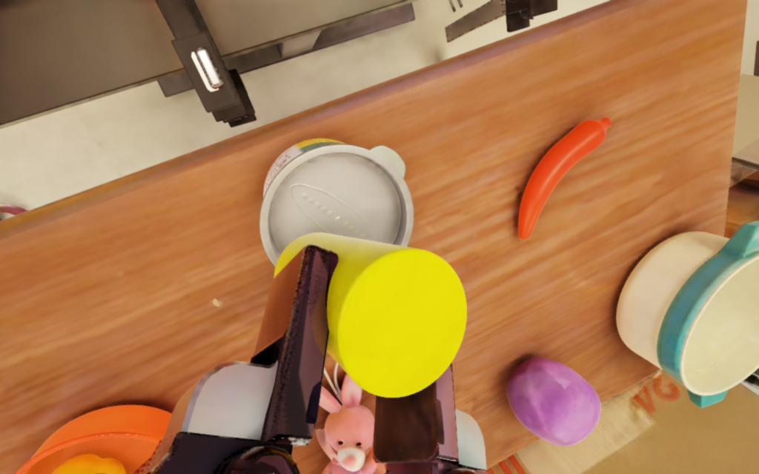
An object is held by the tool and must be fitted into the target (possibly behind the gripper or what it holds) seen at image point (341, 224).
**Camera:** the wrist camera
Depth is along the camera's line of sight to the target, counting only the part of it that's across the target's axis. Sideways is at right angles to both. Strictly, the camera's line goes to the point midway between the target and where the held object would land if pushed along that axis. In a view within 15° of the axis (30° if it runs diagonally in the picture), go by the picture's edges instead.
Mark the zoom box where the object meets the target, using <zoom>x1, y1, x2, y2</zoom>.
<zoom>90, 24, 540, 474</zoom>
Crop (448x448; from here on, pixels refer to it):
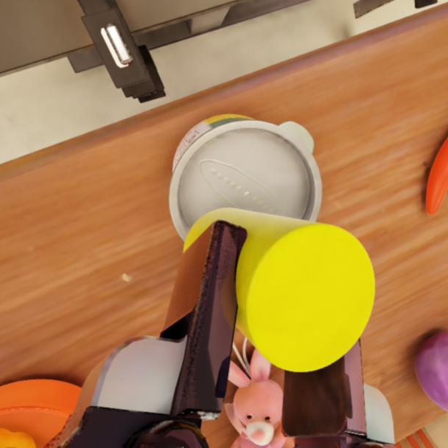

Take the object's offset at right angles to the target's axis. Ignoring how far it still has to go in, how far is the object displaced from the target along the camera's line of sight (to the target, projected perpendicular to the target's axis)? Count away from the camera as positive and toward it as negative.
+3 mm

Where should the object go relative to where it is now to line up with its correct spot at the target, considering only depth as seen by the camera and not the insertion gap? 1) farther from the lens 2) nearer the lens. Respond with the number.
2

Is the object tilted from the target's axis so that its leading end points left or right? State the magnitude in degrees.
left, 15°

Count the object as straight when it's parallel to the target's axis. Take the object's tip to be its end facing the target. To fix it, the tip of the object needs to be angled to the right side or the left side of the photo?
It needs to be angled to the right side.

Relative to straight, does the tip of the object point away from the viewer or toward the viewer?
away

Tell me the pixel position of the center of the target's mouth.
(250, 199)

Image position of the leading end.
(226, 250)

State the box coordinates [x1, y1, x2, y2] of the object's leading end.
[183, 207, 265, 291]

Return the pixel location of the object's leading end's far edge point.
(245, 284)

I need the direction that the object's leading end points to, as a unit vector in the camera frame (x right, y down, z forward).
[-0.46, -0.07, 0.89]

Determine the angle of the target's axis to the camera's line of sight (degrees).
20°

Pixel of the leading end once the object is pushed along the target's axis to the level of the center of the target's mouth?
(218, 222)
